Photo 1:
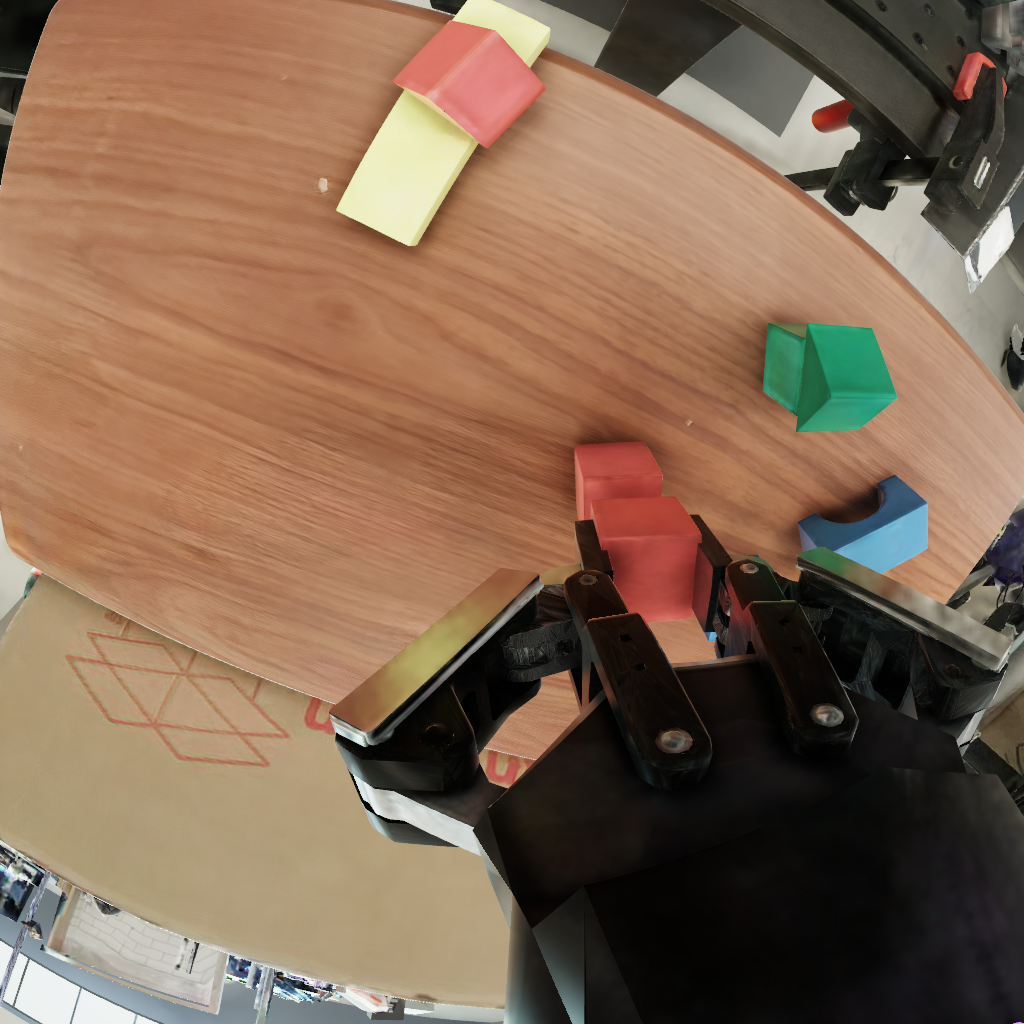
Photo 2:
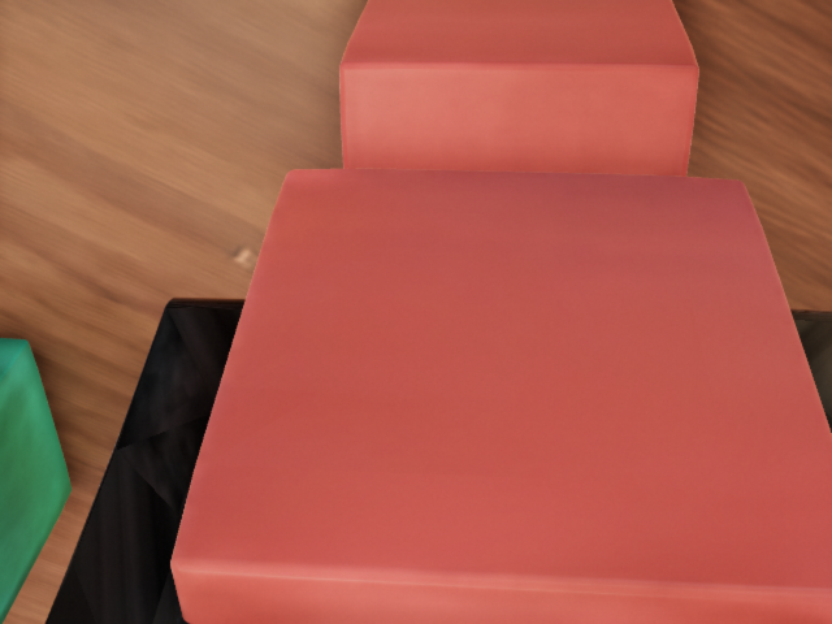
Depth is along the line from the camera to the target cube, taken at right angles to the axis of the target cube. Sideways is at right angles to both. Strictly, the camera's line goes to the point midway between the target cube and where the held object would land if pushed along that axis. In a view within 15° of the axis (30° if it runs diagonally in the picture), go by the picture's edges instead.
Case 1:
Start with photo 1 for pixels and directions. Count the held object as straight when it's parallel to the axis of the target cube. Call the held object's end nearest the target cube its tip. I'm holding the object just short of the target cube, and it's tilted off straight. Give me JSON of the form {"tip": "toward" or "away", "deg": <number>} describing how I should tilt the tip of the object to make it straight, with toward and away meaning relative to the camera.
{"tip": "toward", "deg": 8}
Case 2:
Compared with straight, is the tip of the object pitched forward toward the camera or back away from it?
The tip is pitched back away from the camera.
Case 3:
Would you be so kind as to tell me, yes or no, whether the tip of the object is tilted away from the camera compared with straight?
Yes
